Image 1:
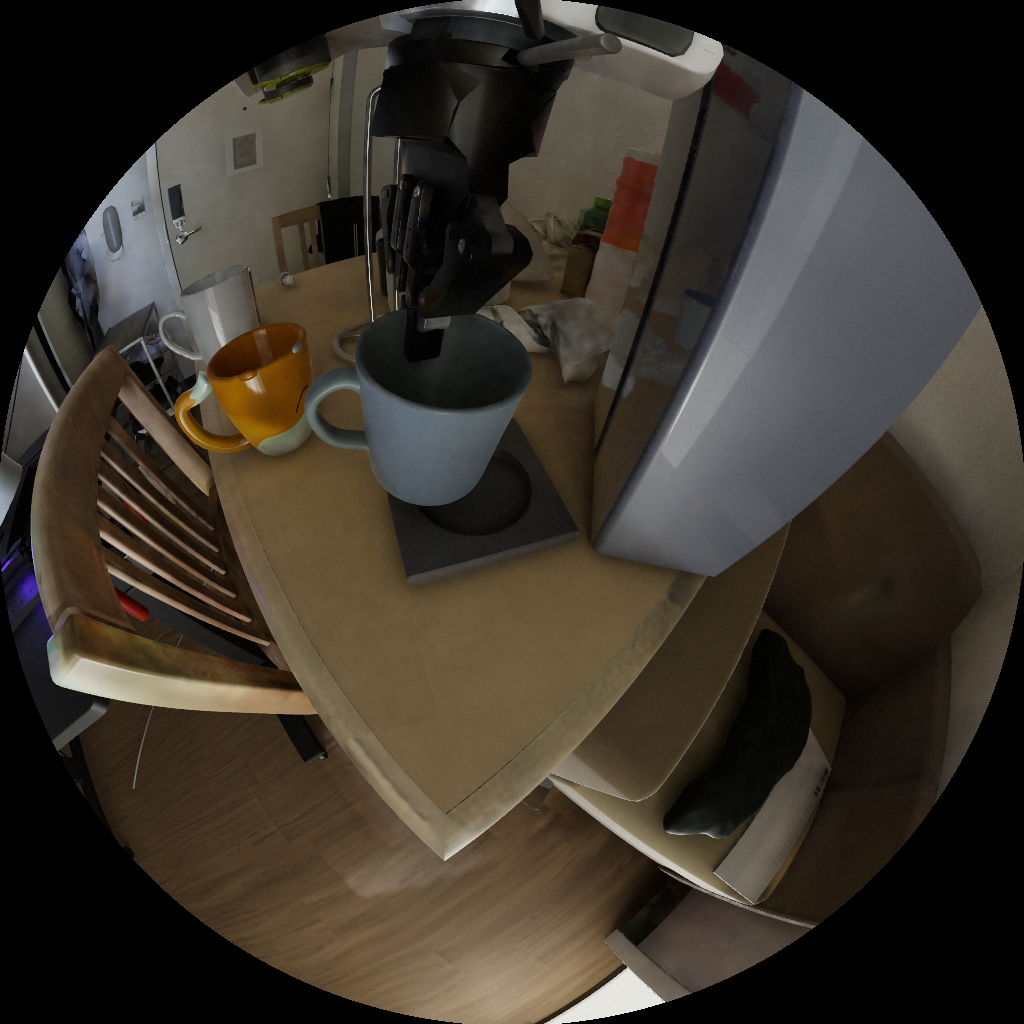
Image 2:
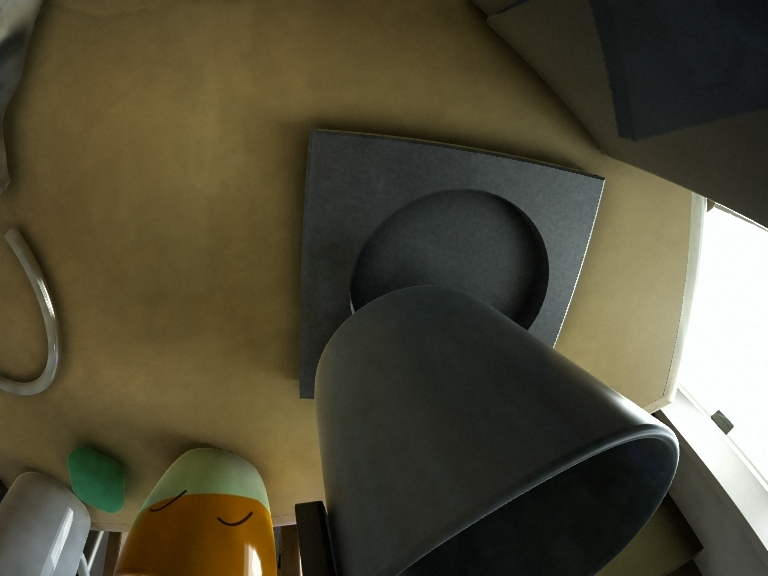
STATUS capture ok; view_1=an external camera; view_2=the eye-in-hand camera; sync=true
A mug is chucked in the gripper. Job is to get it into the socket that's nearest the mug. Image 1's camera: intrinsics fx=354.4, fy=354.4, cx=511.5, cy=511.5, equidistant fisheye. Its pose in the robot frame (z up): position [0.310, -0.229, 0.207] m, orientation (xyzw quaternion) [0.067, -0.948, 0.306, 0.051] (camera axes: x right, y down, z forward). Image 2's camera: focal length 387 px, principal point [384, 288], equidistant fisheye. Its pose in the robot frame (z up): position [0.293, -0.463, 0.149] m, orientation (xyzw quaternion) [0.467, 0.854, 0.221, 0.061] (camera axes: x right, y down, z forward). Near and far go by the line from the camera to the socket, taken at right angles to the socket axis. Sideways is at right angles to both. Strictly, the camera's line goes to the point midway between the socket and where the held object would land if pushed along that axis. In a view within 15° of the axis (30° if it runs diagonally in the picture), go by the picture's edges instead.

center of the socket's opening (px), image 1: [472, 483]
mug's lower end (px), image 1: [427, 455]
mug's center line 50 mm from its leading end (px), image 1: [436, 402]
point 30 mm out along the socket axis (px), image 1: [475, 454]
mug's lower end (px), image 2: [415, 378]
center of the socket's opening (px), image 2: [455, 292]
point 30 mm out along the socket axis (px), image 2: [478, 331]
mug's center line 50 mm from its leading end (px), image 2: [470, 468]
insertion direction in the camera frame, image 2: [-0.10, -0.44, 0.89]
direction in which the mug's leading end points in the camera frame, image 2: [-0.26, -0.35, 0.90]
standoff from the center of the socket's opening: 20.5 mm
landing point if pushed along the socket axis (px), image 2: [407, 348]
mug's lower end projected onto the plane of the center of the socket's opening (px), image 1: [428, 475]

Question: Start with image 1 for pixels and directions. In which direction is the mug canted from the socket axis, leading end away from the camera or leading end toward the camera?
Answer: away

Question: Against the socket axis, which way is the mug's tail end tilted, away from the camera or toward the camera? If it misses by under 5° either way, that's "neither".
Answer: toward

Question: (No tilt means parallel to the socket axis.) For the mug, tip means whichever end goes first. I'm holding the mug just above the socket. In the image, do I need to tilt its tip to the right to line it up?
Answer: Yes

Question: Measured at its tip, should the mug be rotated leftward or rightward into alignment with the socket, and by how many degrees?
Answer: Rightward, 8°

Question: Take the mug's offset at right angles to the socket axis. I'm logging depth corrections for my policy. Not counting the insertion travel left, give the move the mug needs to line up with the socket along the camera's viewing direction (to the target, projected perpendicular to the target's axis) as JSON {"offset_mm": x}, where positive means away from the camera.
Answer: {"offset_mm": -7.7}

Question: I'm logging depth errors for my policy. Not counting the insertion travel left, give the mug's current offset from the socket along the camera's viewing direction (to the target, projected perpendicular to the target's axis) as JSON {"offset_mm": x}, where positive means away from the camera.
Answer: {"offset_mm": 7.7}

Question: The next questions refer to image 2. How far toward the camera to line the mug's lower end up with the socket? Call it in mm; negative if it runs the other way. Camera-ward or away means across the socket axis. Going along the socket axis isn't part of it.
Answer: +17.1

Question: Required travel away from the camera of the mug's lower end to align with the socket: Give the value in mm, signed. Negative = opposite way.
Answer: -17.1
